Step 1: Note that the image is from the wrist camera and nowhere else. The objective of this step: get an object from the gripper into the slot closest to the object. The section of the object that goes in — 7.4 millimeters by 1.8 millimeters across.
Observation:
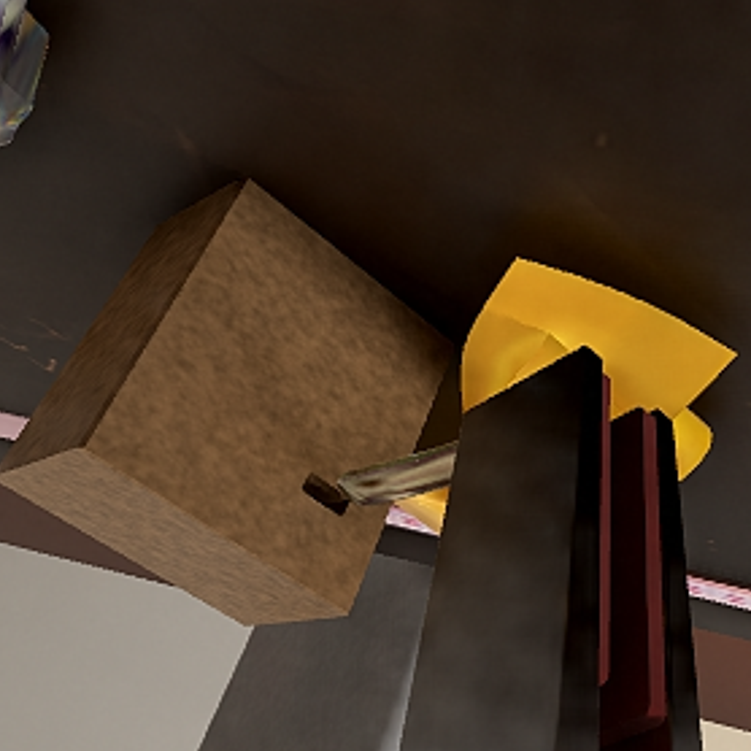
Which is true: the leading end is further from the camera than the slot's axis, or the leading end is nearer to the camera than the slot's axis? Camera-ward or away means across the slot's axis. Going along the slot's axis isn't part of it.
further

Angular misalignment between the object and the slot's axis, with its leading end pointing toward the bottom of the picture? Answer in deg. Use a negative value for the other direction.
1

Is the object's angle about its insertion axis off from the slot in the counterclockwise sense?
No.

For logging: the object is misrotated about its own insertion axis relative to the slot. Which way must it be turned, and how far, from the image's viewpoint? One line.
counterclockwise 12 degrees

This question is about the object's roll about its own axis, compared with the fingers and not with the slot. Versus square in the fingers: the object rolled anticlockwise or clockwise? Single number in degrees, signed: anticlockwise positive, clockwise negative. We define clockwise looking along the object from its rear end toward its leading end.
-12

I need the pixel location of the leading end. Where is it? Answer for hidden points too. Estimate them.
(345, 492)

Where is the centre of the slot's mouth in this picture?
(326, 494)

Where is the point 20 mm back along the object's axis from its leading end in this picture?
(426, 473)

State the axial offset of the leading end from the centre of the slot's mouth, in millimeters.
3.0 mm

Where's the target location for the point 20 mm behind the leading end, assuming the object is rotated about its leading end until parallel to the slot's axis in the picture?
(424, 475)
